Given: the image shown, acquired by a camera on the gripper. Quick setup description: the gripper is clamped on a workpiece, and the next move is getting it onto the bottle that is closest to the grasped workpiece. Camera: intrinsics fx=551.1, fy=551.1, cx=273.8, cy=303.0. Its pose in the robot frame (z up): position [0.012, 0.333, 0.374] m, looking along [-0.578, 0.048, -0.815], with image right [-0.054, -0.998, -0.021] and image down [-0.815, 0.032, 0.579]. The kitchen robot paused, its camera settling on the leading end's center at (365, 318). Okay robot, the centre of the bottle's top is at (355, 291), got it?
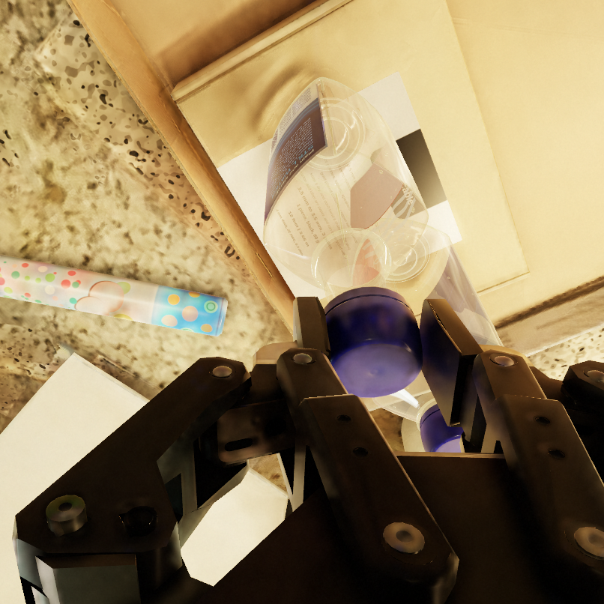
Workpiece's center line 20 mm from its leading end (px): (373, 367)
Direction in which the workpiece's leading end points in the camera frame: [0.00, -0.70, 0.71]
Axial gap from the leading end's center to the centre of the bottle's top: 27.1 mm
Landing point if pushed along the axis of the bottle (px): (356, 273)
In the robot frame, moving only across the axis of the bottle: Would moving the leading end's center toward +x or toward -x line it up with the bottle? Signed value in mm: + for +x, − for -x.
-7.6
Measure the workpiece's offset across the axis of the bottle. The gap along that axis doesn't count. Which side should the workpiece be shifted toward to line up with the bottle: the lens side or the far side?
the far side
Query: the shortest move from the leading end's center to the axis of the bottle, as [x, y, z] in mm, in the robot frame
[-7.6, 0.2, 0.0]
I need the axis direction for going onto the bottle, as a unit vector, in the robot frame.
[0.00, 0.00, -1.00]
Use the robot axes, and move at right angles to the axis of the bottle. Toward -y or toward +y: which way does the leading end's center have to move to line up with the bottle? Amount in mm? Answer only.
+y, 0.2 mm
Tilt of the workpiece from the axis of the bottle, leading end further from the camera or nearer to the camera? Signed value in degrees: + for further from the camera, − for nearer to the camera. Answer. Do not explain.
-9
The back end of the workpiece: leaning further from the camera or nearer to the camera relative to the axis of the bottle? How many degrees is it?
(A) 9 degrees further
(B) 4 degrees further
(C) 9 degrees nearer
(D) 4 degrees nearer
A
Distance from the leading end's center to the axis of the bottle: 7.6 mm
